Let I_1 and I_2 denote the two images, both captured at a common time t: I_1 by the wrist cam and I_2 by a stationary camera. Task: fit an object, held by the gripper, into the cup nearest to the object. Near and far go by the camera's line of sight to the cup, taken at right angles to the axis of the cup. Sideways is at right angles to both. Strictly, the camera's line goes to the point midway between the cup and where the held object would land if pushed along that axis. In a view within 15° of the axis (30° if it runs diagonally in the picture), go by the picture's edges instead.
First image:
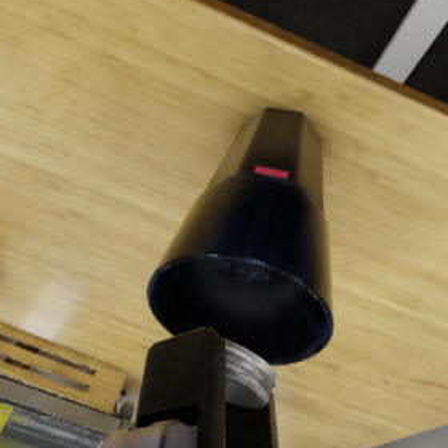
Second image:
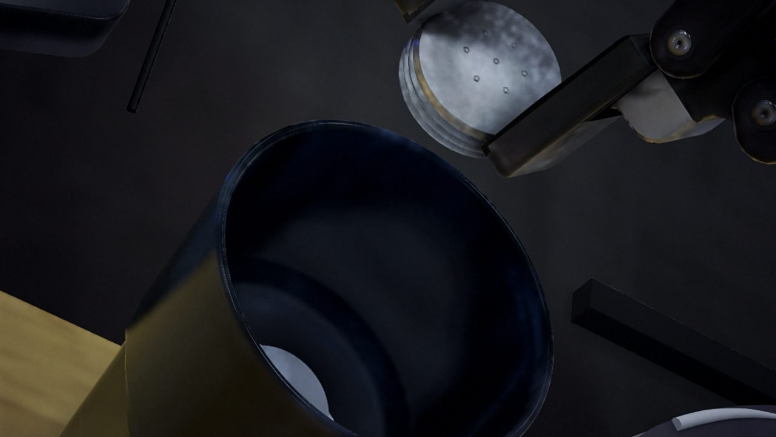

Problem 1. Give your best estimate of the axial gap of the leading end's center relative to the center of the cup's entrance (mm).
30.7
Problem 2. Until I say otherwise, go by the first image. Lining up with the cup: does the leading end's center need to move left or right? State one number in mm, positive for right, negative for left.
-0.7
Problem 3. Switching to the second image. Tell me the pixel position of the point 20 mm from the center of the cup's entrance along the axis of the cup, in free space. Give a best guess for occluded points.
(449, 230)
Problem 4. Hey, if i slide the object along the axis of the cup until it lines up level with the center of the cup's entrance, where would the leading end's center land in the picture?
(388, 173)
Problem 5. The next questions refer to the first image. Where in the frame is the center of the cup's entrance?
(235, 319)
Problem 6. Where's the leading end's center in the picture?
(228, 358)
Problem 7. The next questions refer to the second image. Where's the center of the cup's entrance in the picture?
(393, 283)
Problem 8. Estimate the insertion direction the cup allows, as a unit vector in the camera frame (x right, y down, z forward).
[-0.52, 0.51, 0.68]
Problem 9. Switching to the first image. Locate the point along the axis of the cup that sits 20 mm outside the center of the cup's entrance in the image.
(224, 363)
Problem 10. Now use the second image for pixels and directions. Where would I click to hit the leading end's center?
(472, 88)
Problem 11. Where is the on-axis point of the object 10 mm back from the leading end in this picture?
(494, 62)
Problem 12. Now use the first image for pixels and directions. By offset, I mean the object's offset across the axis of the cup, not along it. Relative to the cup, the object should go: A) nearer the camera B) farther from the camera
B
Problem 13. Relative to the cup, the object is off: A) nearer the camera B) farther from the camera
A
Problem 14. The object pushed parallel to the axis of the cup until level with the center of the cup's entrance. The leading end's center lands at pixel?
(246, 280)
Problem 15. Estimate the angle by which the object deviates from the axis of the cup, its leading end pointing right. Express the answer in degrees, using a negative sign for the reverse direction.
10
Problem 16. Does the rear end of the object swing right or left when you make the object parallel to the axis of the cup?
right
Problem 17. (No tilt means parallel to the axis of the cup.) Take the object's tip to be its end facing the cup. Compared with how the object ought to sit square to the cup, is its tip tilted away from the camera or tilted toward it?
Toward it
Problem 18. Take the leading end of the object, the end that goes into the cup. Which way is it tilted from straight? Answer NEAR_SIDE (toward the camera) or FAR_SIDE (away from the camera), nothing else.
NEAR_SIDE
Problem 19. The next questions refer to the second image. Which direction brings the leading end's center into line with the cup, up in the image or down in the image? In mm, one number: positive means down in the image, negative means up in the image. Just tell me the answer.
16.4
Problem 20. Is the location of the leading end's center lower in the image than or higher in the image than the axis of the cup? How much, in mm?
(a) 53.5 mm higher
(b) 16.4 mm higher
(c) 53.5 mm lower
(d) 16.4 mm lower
b
